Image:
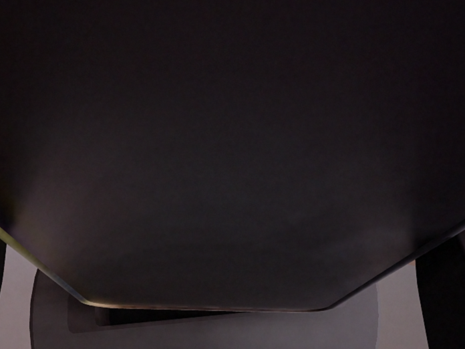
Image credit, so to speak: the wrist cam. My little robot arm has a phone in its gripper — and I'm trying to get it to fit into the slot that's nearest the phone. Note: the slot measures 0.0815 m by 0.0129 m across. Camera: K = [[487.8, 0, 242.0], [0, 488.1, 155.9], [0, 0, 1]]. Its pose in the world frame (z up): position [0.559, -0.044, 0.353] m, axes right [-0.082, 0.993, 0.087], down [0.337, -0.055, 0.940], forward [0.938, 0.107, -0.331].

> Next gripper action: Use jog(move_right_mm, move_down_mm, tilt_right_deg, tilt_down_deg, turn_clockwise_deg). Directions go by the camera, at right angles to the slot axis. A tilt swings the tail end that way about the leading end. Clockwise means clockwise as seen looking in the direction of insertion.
jog(0.6, -0.3, 0, 6, -7)

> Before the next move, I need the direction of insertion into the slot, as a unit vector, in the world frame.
[1.00, 0.00, 0.00]

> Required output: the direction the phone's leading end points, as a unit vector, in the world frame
[0.99, -0.01, 0.10]

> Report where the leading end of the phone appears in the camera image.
(209, 294)

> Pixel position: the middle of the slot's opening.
(210, 296)

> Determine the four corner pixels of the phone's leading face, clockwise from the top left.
(108, 275), (309, 281), (310, 313), (104, 308)

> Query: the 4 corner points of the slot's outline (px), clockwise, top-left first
(94, 288), (318, 268), (323, 304), (94, 327)

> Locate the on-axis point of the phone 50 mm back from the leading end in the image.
(215, 256)

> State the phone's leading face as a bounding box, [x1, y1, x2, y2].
[104, 275, 310, 313]

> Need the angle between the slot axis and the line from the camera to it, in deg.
4 degrees

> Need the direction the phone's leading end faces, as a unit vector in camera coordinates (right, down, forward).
[-0.08, 0.43, 0.90]

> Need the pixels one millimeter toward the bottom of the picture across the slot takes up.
2.9

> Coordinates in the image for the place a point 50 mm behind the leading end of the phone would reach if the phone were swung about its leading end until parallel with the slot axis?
(214, 279)

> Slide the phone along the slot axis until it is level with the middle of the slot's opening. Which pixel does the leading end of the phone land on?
(209, 297)

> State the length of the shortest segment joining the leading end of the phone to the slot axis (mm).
0.7 mm
